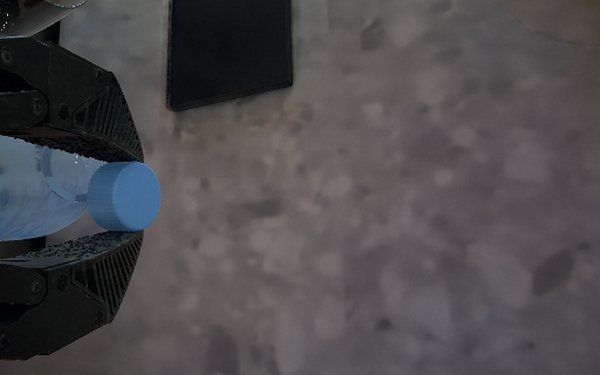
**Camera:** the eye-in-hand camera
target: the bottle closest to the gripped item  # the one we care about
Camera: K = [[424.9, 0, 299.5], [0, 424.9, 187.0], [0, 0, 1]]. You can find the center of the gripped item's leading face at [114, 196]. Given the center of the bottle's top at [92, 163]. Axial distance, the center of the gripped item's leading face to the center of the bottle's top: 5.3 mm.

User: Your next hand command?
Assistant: Swing the gripped item's rear end 6.0° up in the image and 3.0° closer to the camera, pivoting on its leading end. Move the gripped item 15.9 mm up in the image and 3.0 mm closer to the camera. Then guide it straight on.
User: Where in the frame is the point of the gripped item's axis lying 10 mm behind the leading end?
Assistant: [132, 196]
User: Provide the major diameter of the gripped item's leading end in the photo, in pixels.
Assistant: 68 px
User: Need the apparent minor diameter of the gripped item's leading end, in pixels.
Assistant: 52 px
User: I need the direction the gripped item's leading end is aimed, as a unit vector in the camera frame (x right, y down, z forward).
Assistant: [-0.94, 0.02, 0.34]
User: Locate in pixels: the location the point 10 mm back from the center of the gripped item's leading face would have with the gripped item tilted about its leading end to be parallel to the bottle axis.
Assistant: [131, 194]
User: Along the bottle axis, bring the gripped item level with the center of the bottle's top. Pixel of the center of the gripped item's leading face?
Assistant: [105, 197]
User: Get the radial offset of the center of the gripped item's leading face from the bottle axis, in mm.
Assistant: 16.2 mm
